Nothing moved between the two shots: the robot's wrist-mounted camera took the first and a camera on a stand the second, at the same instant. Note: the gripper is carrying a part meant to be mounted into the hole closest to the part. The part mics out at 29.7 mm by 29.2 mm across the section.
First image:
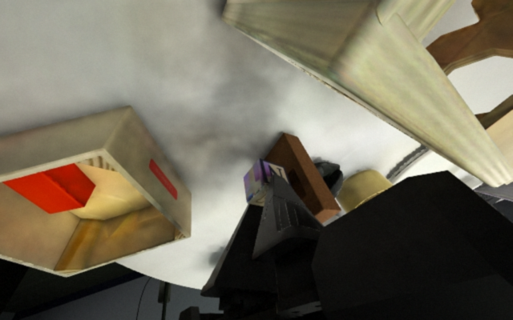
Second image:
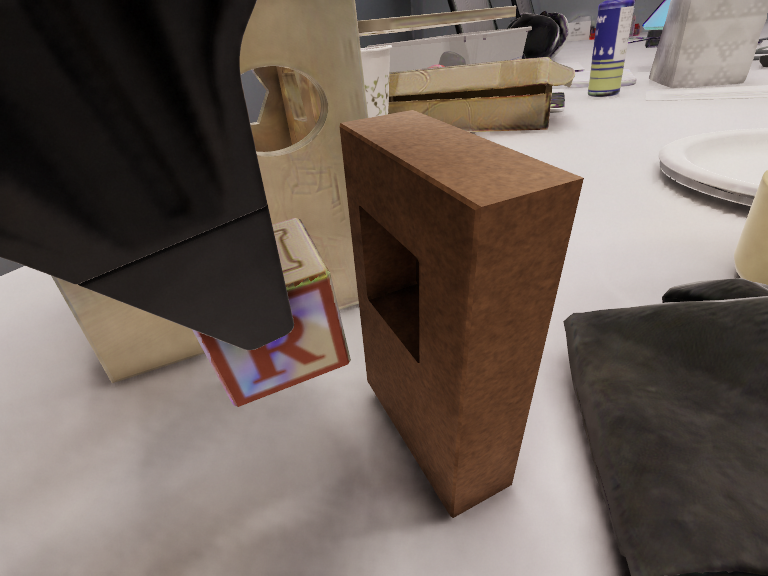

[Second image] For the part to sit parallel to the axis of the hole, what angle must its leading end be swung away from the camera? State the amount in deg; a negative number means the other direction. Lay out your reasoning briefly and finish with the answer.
If it were straight, the part would be seen about 78° from end-on
It's seen about 84° from end-on
Its rear end leans 84 - 78 = 6° away from the camera, so its leading end points toward the camera
So: 6
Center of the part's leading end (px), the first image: (279, 187)
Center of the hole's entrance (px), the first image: (289, 190)
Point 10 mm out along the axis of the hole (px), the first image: (281, 189)
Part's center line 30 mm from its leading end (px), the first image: (252, 180)
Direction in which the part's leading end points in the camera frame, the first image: [0.84, 0.28, 0.47]
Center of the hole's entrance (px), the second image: (388, 282)
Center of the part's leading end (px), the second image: (325, 288)
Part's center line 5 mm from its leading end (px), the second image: (307, 294)
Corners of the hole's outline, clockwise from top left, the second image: (358, 204), (419, 259), (419, 365), (367, 298)
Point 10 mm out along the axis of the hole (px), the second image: (353, 294)
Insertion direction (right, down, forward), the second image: [0.90, -0.30, 0.33]
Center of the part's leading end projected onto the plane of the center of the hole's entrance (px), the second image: (381, 270)
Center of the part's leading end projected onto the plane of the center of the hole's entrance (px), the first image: (292, 189)
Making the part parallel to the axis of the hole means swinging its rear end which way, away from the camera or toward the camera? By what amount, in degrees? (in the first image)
Away, 1°
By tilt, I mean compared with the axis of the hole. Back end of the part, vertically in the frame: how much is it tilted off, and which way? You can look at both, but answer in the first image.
6°, up
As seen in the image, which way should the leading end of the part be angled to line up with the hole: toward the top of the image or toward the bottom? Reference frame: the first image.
top
